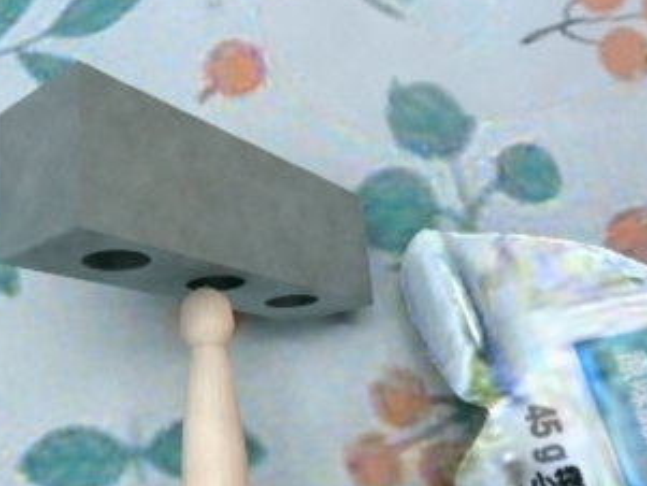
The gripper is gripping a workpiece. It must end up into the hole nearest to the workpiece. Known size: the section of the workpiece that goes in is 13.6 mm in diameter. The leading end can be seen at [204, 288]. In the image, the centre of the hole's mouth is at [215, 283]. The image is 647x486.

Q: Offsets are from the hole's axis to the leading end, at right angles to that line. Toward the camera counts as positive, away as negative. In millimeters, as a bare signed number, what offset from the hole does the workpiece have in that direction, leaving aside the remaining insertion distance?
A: 6

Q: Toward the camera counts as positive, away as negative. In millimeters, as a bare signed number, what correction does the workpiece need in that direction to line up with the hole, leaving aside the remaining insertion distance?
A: -6

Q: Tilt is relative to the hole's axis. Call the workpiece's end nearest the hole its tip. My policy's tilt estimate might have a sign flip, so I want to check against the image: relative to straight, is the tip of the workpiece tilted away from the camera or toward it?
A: The tip is tilted away from the camera.

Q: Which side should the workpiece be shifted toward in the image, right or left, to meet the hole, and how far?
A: Right, 3 mm

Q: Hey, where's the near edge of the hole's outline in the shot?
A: [215, 275]

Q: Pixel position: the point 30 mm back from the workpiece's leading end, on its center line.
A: [211, 405]

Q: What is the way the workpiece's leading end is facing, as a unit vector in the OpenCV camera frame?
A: [-0.05, -0.95, 0.30]

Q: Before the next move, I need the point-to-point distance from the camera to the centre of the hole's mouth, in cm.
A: 18.4 cm

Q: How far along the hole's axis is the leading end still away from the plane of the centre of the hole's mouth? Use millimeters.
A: 3 mm

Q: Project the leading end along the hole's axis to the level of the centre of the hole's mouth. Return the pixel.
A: [203, 278]

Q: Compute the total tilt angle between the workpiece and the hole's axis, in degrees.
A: 5°
